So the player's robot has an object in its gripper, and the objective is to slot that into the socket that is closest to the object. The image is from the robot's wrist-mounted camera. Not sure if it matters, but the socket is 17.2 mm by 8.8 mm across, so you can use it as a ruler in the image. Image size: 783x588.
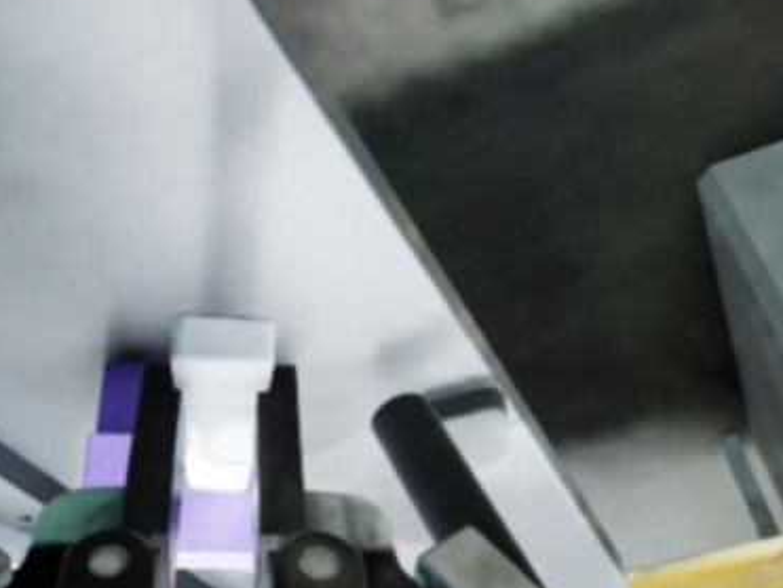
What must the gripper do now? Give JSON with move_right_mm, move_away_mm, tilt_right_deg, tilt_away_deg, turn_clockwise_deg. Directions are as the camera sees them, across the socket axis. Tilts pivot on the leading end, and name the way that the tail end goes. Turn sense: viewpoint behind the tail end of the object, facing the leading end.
{"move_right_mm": -2.4, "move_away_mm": 0.3, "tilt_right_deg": 1, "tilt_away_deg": 9, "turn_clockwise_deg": 0}

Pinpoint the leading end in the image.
[219, 474]

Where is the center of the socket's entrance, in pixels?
[210, 473]

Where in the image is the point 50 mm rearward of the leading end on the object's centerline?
[221, 438]

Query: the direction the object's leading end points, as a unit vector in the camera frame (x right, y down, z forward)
[-0.09, 0.37, 0.92]

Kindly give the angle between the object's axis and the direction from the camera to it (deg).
9°

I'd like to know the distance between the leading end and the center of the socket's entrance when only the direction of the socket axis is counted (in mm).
0.9 mm

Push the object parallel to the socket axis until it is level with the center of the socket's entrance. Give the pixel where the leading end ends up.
[219, 475]
